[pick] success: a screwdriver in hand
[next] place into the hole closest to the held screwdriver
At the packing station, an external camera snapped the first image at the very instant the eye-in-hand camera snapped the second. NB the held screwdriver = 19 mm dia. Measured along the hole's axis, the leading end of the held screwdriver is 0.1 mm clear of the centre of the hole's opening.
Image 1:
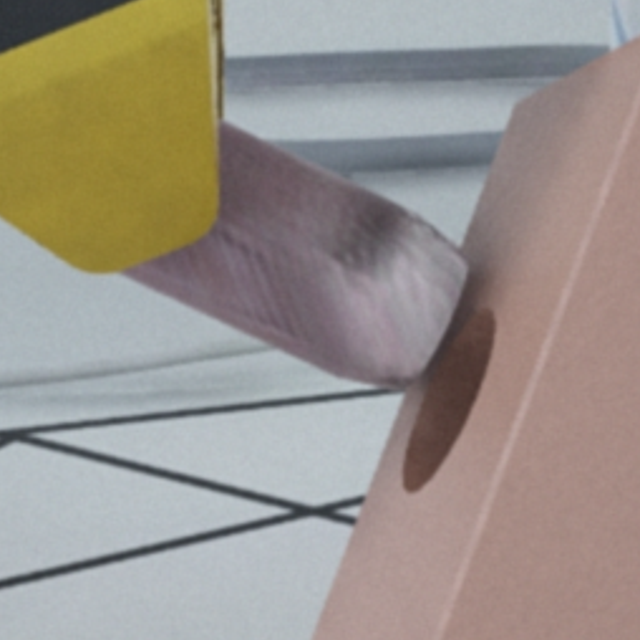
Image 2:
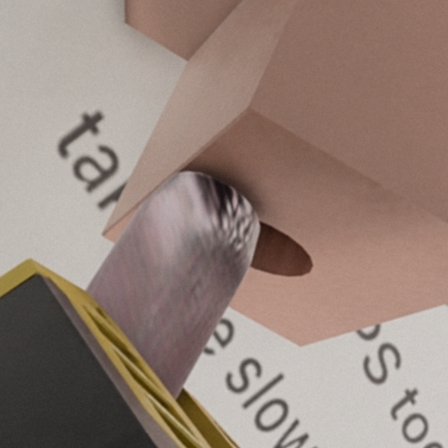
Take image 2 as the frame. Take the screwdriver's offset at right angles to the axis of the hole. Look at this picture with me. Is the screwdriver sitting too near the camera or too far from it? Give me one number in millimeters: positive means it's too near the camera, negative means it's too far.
+12 mm
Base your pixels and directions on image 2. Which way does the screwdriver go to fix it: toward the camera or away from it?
Away from the camera, 12 mm.
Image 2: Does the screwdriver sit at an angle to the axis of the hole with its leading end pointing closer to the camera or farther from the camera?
farther
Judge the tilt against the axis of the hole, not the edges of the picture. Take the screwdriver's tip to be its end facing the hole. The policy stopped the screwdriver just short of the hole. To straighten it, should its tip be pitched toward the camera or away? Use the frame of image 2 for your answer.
Its tip should be pitched toward the camera.
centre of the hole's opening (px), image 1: (448, 400)
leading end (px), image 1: (446, 328)
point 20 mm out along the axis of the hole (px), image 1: (273, 321)
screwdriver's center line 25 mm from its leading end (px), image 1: (231, 225)
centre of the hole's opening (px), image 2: (253, 244)
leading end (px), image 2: (217, 197)
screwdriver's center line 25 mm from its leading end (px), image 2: (138, 329)
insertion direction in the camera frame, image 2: [0.41, -0.81, 0.42]
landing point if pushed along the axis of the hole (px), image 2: (218, 197)
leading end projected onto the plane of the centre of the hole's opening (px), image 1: (447, 328)
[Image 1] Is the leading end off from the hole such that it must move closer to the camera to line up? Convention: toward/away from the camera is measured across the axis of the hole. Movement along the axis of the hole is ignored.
yes
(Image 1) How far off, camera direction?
13 mm too far from the camera.
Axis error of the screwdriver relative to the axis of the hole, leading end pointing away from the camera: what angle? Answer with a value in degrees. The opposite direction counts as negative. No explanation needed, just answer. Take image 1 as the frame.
-7
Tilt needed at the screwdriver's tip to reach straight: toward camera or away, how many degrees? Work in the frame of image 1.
Away, 7°
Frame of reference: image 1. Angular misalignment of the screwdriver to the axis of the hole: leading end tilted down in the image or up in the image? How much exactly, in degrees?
down, 1°
